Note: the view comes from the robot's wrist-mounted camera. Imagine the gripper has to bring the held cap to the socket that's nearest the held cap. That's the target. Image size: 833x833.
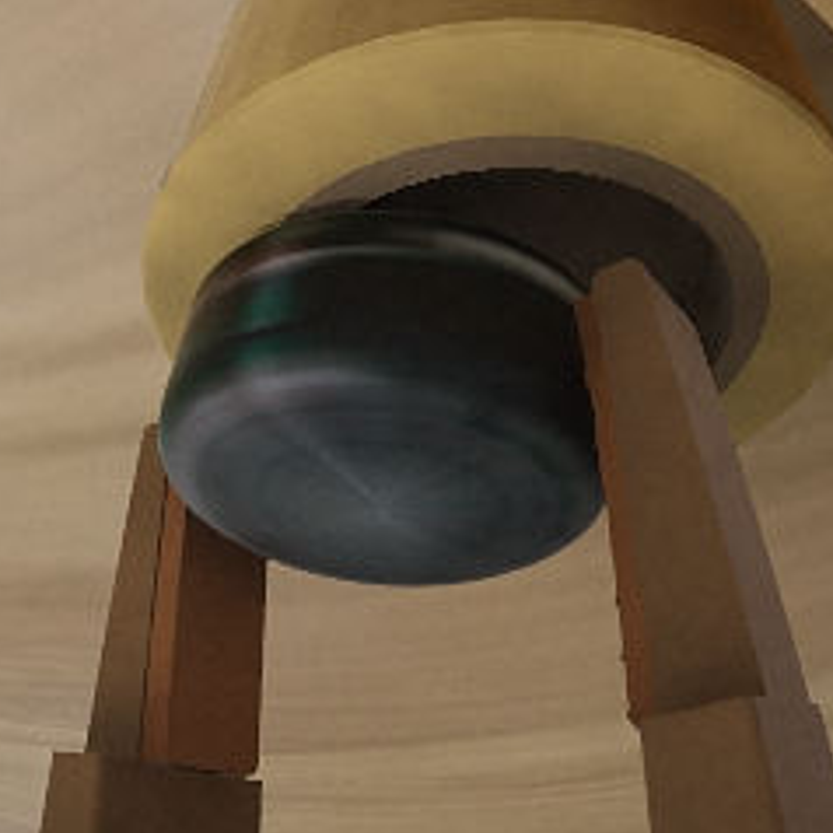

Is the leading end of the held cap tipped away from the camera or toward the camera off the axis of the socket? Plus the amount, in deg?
0 degrees
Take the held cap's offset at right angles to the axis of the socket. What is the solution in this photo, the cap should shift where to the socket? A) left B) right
B
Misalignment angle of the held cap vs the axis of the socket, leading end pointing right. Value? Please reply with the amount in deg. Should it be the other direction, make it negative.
1
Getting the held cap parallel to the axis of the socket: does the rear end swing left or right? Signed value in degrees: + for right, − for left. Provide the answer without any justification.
1
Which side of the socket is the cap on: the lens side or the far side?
the far side
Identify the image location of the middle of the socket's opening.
x=508, y=338
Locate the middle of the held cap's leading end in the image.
x=399, y=360
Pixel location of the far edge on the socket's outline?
x=496, y=457
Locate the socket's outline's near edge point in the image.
x=523, y=168
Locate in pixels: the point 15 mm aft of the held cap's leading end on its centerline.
x=384, y=492
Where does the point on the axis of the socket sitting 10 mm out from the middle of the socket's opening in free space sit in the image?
x=509, y=423
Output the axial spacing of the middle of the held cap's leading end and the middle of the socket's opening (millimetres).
2 mm
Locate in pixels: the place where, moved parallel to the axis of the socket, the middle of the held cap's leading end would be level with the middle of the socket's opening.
x=400, y=347
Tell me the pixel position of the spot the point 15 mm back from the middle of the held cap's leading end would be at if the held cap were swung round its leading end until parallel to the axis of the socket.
x=387, y=492
